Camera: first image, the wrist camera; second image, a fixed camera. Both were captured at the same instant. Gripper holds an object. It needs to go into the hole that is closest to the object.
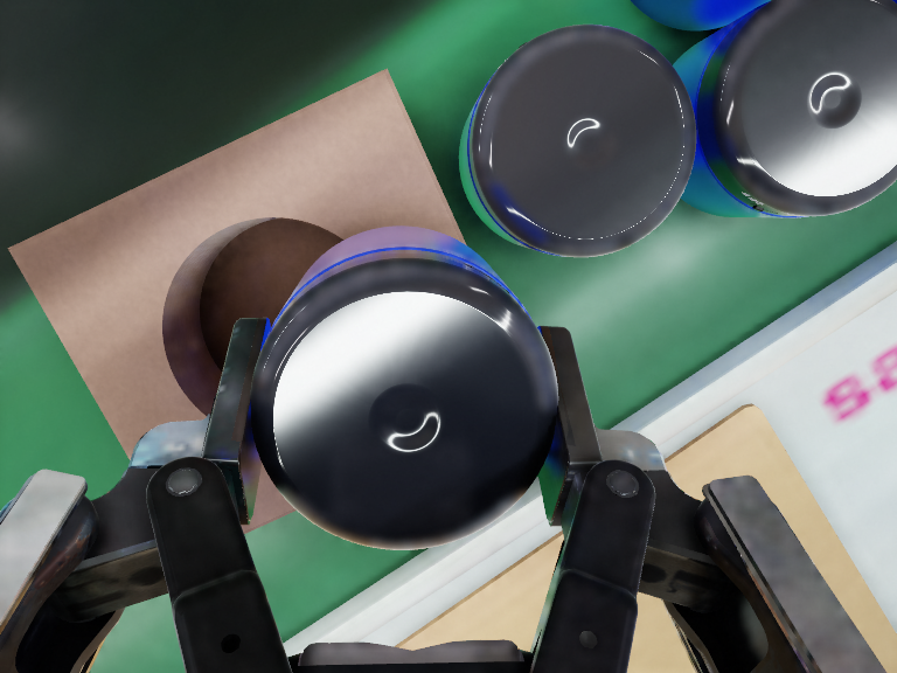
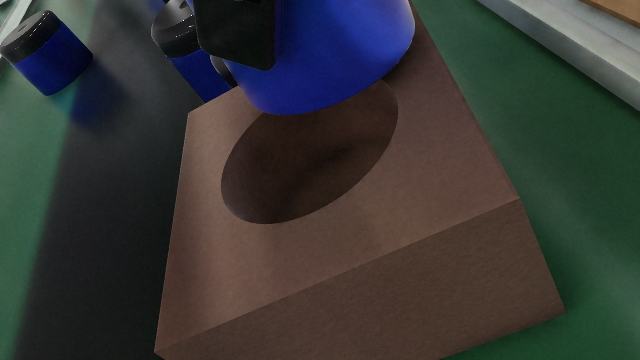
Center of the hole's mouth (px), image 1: [278, 333]
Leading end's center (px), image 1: [401, 341]
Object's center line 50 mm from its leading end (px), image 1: [407, 413]
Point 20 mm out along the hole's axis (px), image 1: [262, 347]
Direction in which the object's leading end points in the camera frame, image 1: [-0.08, -0.26, 0.96]
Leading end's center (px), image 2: [326, 54]
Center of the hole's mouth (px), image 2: [304, 141]
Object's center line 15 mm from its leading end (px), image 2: [308, 14]
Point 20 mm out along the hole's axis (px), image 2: [268, 93]
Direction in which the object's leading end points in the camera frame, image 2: [0.38, 0.67, 0.64]
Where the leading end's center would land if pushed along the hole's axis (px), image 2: [336, 70]
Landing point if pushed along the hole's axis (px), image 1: [402, 337]
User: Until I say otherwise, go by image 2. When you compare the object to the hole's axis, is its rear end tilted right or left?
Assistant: Right
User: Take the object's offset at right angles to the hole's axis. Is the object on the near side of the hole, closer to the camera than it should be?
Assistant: No
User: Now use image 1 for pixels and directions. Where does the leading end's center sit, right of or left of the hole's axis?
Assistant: Right
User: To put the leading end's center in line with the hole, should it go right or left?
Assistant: Left
